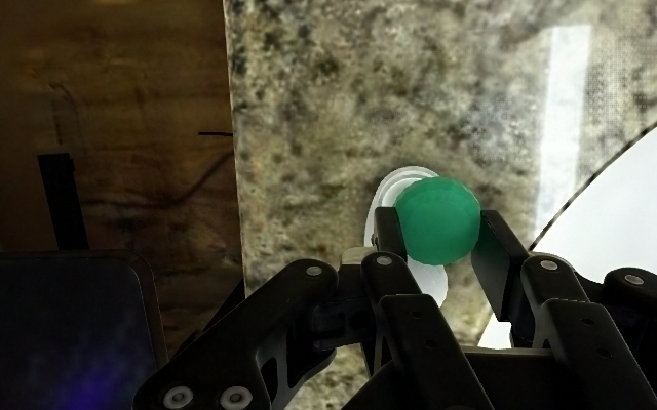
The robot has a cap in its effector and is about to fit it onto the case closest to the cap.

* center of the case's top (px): [412, 208]
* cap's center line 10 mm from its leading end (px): [437, 229]
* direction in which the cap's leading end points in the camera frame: [0.10, -0.36, 0.93]
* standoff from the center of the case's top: 10 mm
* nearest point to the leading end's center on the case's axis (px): [413, 216]
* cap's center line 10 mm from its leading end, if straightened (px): [436, 226]
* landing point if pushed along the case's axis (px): [432, 210]
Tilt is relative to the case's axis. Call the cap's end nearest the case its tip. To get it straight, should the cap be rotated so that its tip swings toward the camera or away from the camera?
Away from the camera
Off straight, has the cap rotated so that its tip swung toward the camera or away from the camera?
Toward the camera
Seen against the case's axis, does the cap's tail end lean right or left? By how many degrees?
right, 1°
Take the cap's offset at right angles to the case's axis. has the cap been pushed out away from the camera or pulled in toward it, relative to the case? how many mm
pushed out away from the camera, 2 mm
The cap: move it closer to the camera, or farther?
Closer
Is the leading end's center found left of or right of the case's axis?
right
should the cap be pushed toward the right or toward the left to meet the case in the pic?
toward the left
